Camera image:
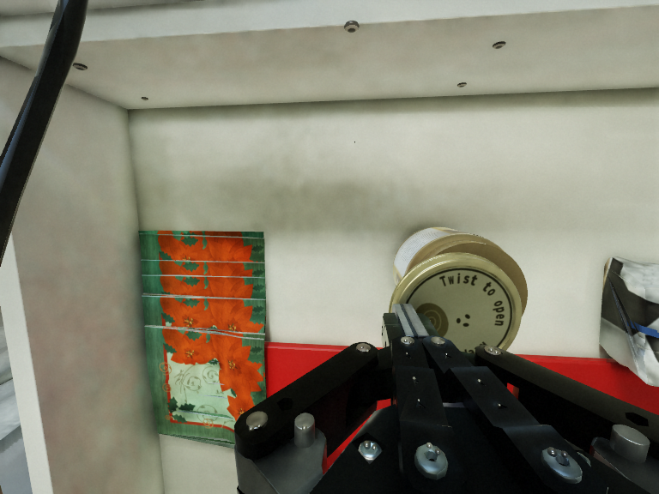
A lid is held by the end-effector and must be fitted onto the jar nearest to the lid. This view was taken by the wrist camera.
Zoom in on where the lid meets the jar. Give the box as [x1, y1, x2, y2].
[310, 170, 600, 460]
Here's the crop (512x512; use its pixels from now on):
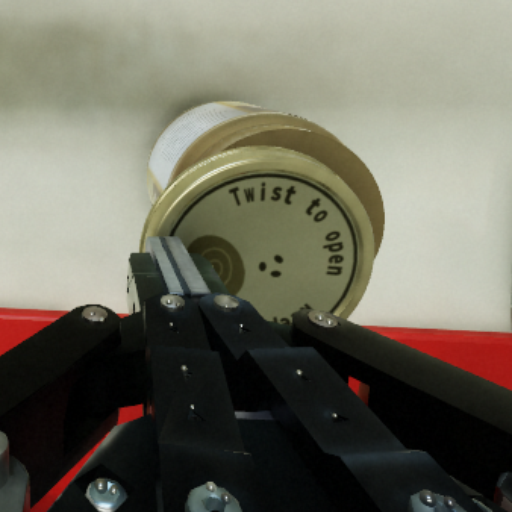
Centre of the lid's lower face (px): (249, 251)
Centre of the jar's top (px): (282, 224)
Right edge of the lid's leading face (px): (362, 252)
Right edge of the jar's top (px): (385, 227)
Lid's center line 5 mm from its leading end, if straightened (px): (254, 257)
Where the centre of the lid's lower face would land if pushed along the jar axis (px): (242, 243)
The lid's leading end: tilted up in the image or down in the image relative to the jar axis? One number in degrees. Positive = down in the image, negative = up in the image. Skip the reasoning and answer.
-5
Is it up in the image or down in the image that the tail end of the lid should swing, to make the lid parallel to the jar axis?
Up
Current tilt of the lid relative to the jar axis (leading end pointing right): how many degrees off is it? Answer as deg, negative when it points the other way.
-3
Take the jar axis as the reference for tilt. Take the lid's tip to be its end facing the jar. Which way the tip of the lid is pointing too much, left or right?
It points too much to the left.
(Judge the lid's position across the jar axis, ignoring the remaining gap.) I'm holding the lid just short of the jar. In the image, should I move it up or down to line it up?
up
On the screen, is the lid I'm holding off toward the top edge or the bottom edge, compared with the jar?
bottom
